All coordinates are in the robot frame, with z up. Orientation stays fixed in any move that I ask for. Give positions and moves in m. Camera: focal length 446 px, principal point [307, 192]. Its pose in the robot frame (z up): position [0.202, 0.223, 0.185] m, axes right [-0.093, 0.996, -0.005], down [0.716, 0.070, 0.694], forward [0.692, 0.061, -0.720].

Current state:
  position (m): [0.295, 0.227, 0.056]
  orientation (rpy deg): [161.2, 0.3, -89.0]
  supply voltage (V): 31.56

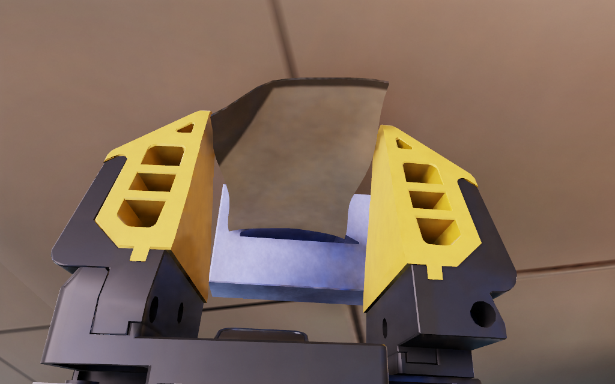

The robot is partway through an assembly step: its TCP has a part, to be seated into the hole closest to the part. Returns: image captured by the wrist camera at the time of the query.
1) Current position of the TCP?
[0.295, 0.227, 0.056]
